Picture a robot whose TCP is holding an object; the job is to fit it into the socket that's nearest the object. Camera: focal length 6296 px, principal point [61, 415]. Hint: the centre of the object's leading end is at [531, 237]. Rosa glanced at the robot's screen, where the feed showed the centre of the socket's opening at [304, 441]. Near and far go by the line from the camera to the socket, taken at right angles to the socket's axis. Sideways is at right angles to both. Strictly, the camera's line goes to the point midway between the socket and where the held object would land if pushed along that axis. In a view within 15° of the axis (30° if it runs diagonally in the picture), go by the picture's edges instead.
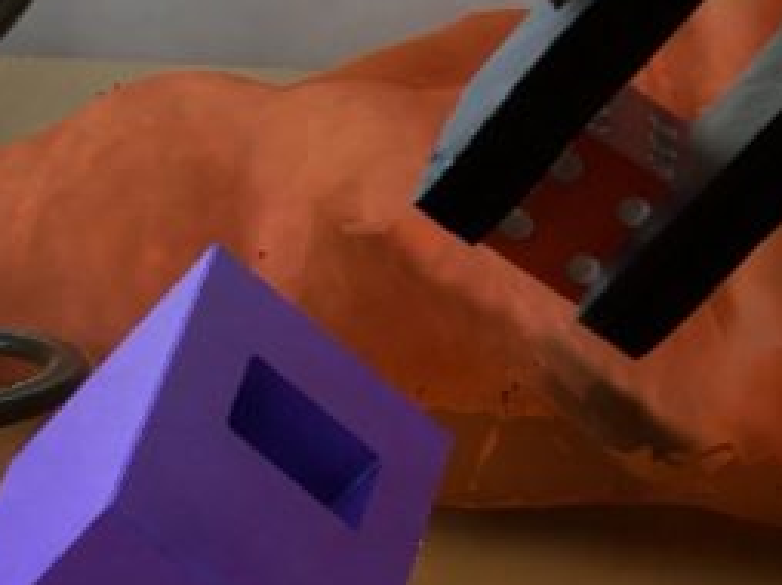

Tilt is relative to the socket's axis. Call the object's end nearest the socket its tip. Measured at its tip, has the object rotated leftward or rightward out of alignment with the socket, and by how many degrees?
Rightward, 3°
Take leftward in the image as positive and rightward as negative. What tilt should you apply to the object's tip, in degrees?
3°
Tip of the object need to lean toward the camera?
Yes
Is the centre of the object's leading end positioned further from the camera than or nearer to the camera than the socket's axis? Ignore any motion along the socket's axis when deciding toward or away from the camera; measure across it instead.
Further
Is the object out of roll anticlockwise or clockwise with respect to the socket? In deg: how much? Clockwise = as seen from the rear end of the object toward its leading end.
Anticlockwise, 7 degrees
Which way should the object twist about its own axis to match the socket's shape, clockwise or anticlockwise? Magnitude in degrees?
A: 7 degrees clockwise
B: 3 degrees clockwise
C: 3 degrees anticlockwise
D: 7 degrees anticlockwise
A
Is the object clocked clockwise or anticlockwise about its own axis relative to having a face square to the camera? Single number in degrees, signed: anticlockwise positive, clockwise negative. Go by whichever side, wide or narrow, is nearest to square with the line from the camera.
+16
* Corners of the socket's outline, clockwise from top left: [252, 351], [383, 457], [357, 533], [224, 424]
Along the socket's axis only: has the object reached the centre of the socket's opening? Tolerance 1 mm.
No
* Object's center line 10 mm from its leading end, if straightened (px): [604, 162]
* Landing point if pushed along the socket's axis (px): [338, 438]
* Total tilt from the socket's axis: 4 degrees
